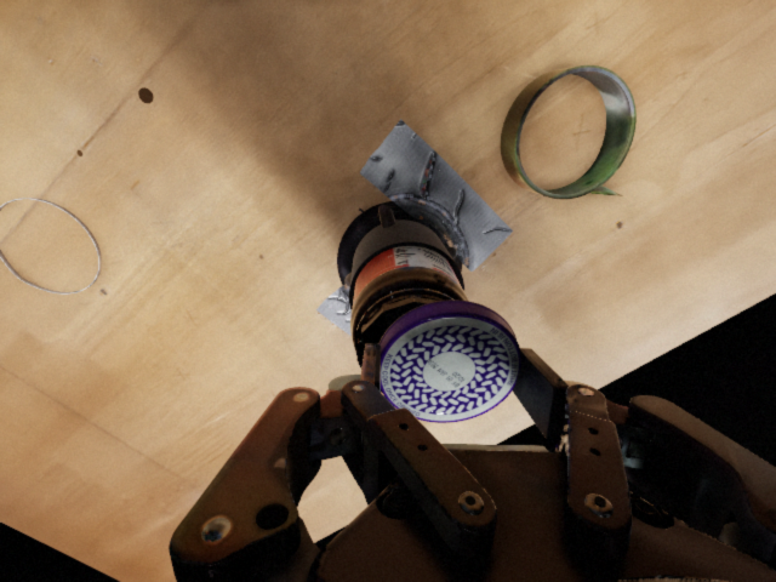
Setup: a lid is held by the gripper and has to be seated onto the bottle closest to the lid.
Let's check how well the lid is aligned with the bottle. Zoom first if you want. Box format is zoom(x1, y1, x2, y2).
zoom(290, 190, 580, 480)
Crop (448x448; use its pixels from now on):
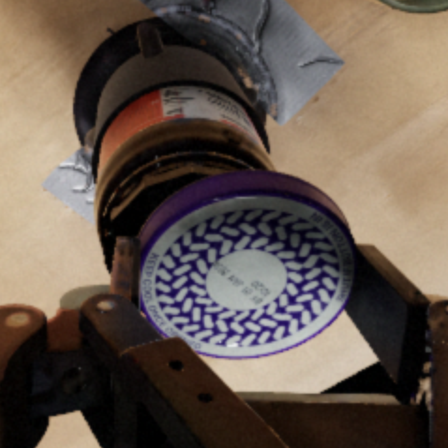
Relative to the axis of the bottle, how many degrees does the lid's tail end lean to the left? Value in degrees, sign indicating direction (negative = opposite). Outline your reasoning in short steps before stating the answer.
Leading end at (241,261)
10 mm back along its center line: (247,284)
If it were straight, that would be at (247,282)
The difference has a component of 0.9 px to the left
At about 3.46 px/mm, that's 0.9 / 3.46 = 0.3 mm
Its tail end leans asin(0.3 / 10) = 2° that way, so its leading end points to the right
Answer: +2
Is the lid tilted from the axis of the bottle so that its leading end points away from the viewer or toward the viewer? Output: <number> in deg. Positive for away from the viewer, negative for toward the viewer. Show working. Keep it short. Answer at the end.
Leading end at (241,261)
10 mm back along its center line: (247,284)
If it were straight, that would be at (247,282)
The difference has a component of 2.3 px away from the viewer
At about 2.77 px/mm, that's 2.3 / 2.77 = 0.8 mm
Its tail end leans asin(0.8 / 10) = 5° that way, so its leading end points toward the viewer
Answer: -5
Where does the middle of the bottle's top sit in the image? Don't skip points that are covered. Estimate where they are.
(196,255)
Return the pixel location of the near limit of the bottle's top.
(176,174)
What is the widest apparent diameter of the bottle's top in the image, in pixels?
185
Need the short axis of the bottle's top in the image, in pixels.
152
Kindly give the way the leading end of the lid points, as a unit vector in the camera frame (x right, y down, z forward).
[-0.01, -0.49, 0.87]
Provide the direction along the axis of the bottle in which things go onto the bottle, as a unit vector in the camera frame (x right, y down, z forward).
[-0.02, -0.41, 0.91]
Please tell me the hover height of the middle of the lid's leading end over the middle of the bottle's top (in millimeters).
9.2
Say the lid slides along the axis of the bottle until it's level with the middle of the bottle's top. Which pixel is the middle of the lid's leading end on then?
(236,245)
